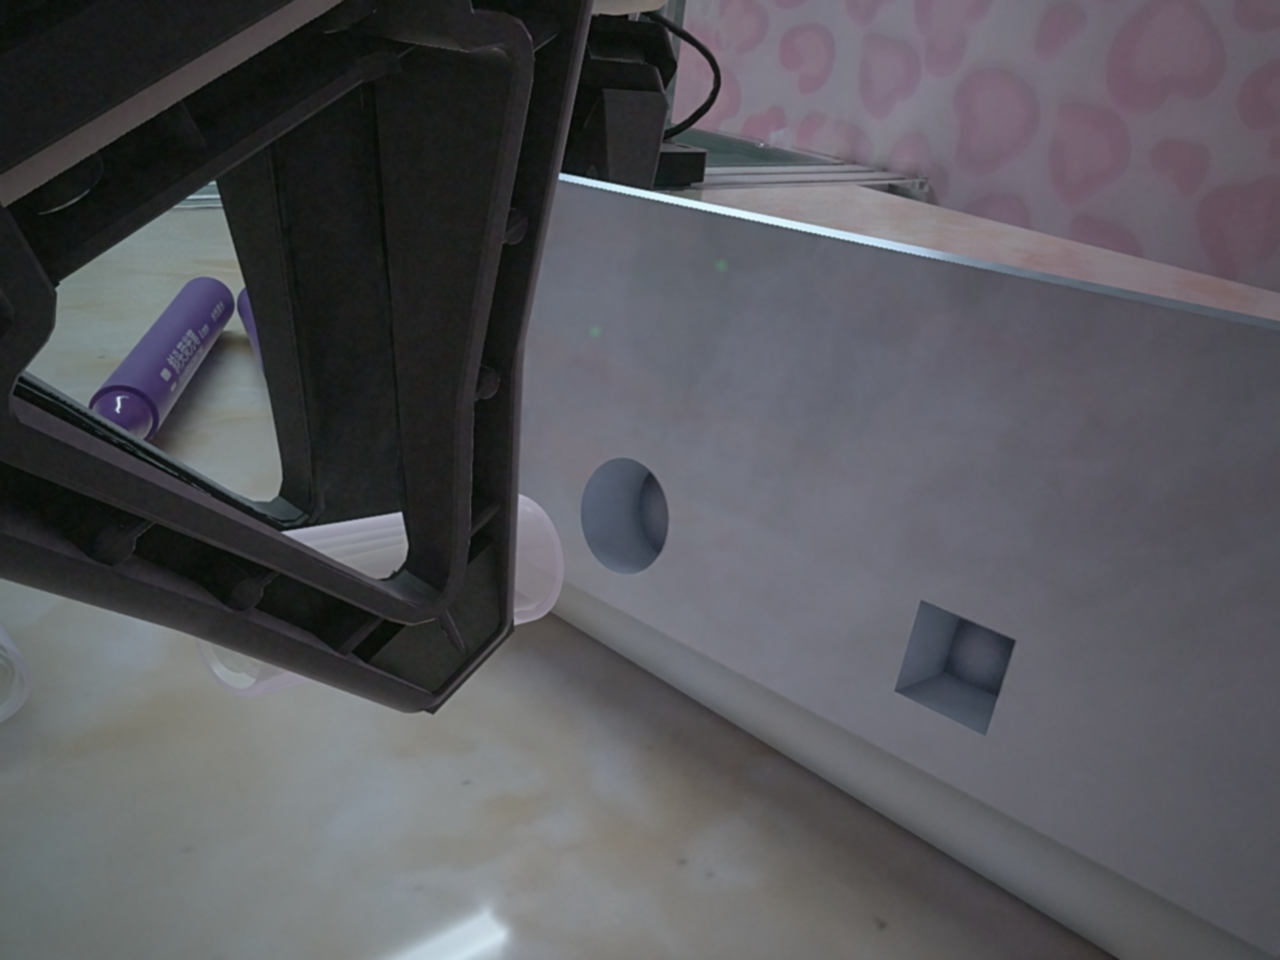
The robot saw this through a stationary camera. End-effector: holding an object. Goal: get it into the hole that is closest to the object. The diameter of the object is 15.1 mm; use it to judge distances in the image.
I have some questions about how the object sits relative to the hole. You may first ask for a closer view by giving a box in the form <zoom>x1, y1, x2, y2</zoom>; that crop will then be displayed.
<zoom>420, 260, 920, 760</zoom>
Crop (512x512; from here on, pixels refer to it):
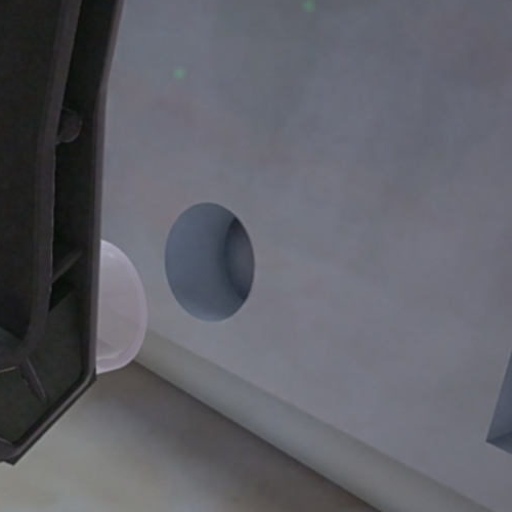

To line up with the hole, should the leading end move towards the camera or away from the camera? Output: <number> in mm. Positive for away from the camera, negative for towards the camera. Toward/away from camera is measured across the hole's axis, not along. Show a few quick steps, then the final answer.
Leading end at [101, 304], hole at [208, 262]
Gap along the axis ≈ 29.8 mm
Pushed straight in, it lands at [263, 282]
Its miss has a component of 52.3 px towards the camera
Scale that way ≈ 5.55 px/mm
Offset = 52.3 / 5.55 = 9.4 mm
Final answer: 9.4

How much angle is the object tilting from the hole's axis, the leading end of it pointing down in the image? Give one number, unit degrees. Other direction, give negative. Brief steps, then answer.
Leading end at [101, 304]
10 mm back along its center line: [32, 319]
If it were straight, that would be at [33, 313]
The difference has a component of 6.2 px down in the image
At about 9.26 px/mm, that's 6.2 / 9.26 = 0.7 mm
Its rear end leans asin(0.7 / 10) = 4° that way, so its leading end points up in the image
Final answer: -4
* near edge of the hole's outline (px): [254, 256]
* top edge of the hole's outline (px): [201, 203]
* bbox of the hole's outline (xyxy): [164, 202, 254, 321]
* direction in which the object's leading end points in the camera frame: [0.66, -0.11, 0.74]
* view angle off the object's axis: 49°
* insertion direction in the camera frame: [0.65, -0.04, 0.76]
